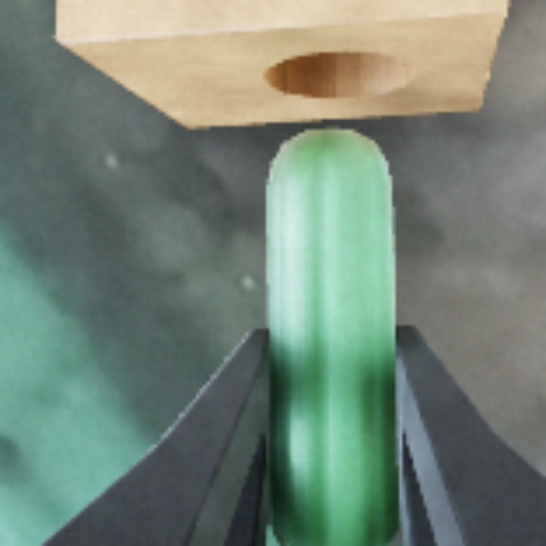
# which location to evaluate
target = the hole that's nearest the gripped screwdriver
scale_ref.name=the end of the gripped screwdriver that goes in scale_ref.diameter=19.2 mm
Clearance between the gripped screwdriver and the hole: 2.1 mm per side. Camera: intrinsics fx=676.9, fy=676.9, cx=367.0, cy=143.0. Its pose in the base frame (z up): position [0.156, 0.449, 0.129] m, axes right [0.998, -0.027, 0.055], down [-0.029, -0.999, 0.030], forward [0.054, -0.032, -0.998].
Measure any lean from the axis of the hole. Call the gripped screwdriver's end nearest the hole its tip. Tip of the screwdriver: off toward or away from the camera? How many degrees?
Toward, 6°
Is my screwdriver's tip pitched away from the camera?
No.
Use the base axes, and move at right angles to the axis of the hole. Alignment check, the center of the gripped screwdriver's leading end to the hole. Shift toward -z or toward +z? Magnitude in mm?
+z, 2.6 mm
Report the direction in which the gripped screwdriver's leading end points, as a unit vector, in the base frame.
[0.01, 0.99, -0.14]
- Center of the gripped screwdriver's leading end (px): [328, 129]
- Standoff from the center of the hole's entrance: 7.7 mm
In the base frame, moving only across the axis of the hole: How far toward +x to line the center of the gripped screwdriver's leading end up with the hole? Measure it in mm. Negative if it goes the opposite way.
2.0
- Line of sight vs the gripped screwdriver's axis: 82°
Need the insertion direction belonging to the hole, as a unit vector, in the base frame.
[0.00, 0.97, -0.24]
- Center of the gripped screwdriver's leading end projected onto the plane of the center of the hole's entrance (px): [327, 83]
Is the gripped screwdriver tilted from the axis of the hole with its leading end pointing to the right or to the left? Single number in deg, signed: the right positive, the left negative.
1
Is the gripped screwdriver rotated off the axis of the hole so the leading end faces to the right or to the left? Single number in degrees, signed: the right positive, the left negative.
1
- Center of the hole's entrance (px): [340, 77]
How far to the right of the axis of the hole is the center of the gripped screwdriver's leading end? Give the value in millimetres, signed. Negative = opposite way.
-2.0
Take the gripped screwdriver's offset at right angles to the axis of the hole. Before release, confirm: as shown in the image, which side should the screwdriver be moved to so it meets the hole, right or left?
Right
